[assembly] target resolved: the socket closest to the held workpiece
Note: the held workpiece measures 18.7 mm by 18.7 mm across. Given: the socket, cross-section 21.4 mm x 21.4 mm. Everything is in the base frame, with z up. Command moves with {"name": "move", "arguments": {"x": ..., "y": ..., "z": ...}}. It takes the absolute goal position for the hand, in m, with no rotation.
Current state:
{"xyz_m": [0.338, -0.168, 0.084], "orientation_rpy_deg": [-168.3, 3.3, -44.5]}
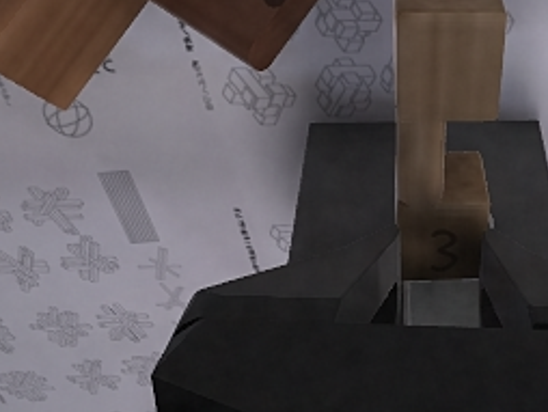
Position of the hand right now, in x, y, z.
[0.338, -0.168, 0.084]
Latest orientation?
[-168.3, 3.3, -44.5]
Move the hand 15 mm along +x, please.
{"name": "move", "arguments": {"x": 0.353, "y": -0.168, "z": 0.084}}
